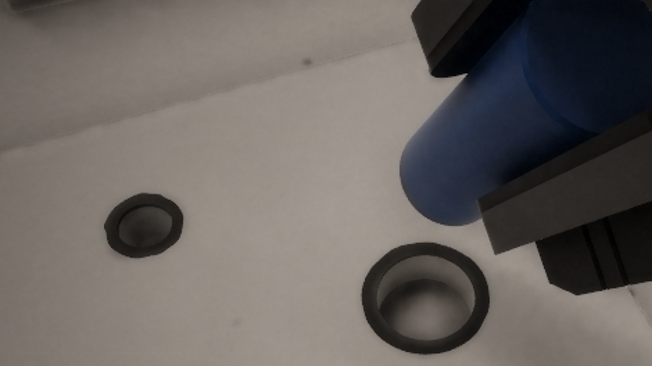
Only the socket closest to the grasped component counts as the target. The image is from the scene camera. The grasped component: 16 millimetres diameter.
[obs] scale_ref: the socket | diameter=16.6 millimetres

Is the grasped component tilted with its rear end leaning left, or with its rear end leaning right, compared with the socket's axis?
Right

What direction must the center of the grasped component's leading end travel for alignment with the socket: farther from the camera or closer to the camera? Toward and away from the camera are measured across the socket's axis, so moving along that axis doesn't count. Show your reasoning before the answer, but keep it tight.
Bottom at [450, 174], socket at [426, 296]
Gap along the axis ≈ 23.3 mm
Pushed straight in, it lands at [443, 254]
Its miss has a component of 43.0 px farther from the camera
Scale that way ≈ 5.01 px/mm
Offset = 43.0 / 5.01 = 8.6 mm
So: Closer

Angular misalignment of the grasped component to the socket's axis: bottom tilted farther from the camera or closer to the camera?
Farther

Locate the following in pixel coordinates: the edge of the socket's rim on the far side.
[429, 253]

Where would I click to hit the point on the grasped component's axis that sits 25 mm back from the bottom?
[507, 129]

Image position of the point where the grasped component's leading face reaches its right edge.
[500, 182]

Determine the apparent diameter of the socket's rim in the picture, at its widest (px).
99

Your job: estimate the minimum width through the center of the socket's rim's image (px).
86

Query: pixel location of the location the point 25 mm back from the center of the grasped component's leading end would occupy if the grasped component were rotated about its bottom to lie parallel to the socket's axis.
[461, 53]

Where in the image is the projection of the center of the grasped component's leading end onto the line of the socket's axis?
[430, 220]
